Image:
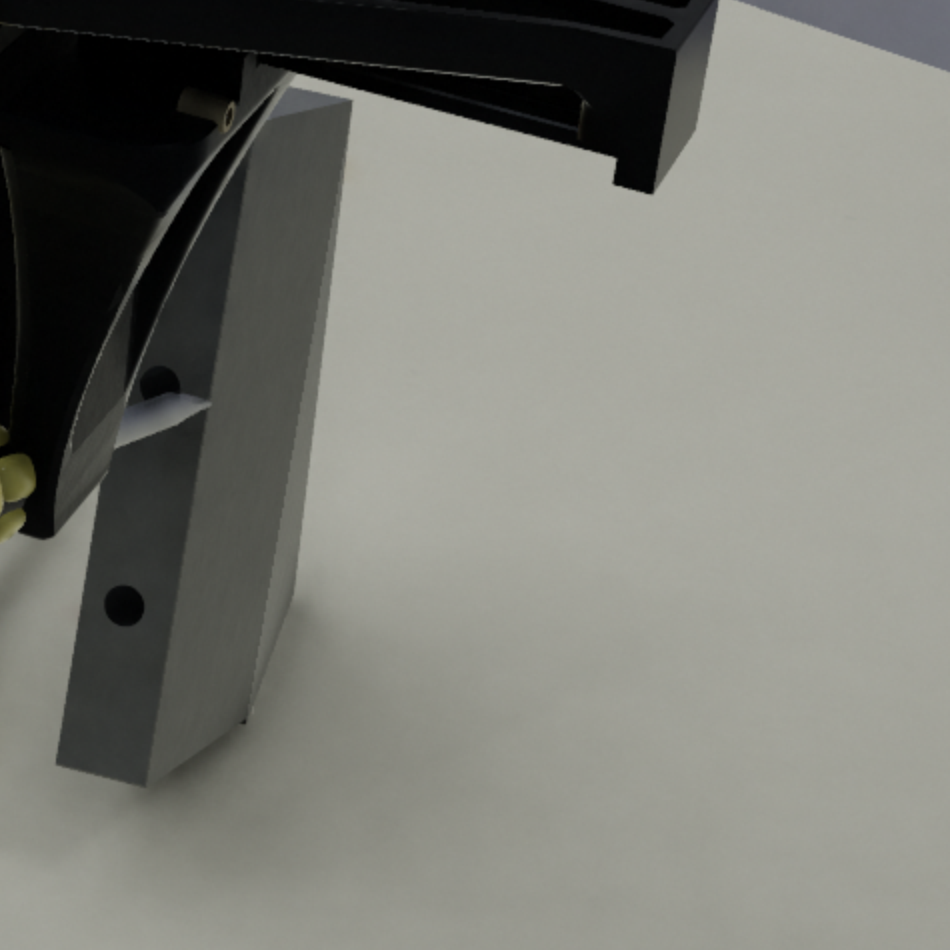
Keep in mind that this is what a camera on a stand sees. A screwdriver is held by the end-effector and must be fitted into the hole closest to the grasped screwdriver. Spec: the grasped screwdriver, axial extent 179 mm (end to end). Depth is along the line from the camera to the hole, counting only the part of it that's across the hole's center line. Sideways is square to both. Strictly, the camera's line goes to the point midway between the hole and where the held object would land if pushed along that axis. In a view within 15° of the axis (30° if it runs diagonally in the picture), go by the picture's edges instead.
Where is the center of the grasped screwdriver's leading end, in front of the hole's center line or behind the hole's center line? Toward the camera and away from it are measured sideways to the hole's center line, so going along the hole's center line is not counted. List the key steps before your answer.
Leading end at (195, 399), hole at (160, 386)
Gap along the axis ≈ 2.9 mm
Pushed straight in, it lands at (201, 397)
Its miss has a component of 34.4 px toward the viewer
Scale that way ≈ 6.05 px/mm
Offset = 34.4 / 6.05 = 5.7 mm
Answer: in front
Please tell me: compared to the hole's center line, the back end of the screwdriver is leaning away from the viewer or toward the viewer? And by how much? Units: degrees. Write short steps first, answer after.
Leading end at (195, 399)
50 mm back along its center line: (85, 440)
If it were straight, that would be at (82, 448)
The difference has a component of 5.4 px toward the viewer
At about 6.54 px/mm, that's 5.4 / 6.54 = 0.8 mm
Its back end leans asin(0.8 / 50) = 1° that way, so its leading end points away from the viewer
Answer: toward, 1°
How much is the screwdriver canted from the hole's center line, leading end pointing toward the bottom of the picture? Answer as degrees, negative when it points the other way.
+1
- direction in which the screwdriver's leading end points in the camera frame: [0.25, -0.16, 0.95]
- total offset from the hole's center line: 6.9 mm
